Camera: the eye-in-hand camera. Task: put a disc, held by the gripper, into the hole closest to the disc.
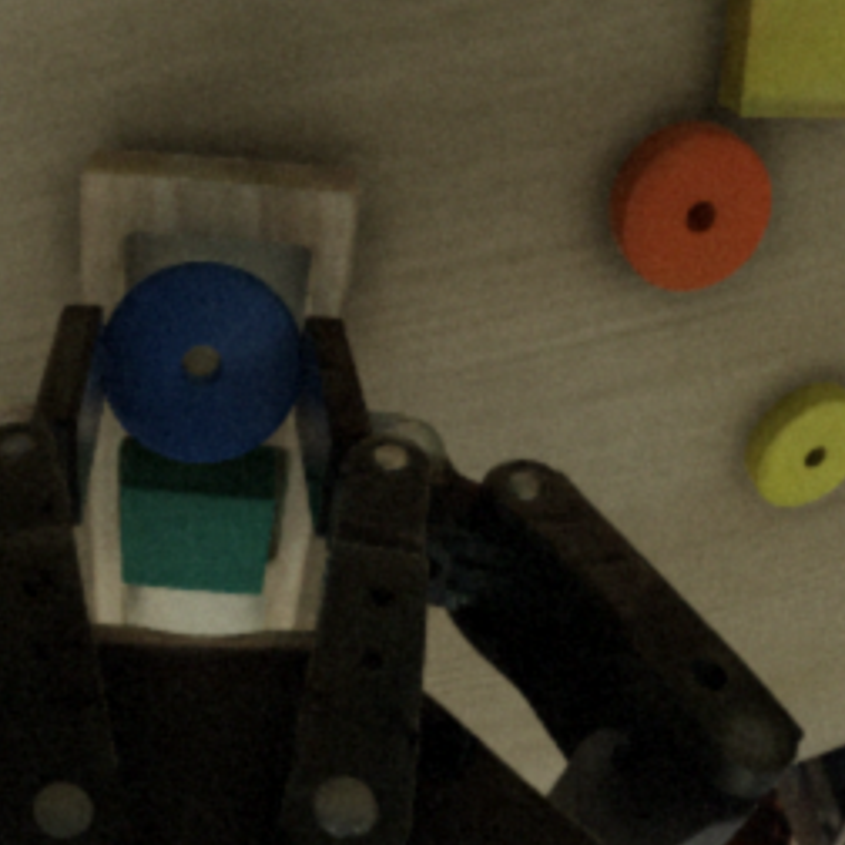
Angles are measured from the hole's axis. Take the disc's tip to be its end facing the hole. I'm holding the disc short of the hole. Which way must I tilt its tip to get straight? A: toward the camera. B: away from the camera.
A
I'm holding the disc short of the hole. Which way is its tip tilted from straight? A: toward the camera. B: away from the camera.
B
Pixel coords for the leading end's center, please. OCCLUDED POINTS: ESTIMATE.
(200, 355)
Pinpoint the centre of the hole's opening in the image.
(212, 323)
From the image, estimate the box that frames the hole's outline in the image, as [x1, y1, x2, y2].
[116, 229, 320, 407]
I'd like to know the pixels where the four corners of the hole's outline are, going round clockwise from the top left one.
(117, 229), (320, 245), (299, 407), (116, 392)
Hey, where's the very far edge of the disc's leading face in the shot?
(191, 449)
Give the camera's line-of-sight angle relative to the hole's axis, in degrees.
32°
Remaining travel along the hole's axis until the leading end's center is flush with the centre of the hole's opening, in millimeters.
12.6 mm
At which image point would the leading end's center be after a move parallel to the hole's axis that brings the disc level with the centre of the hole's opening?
(205, 322)
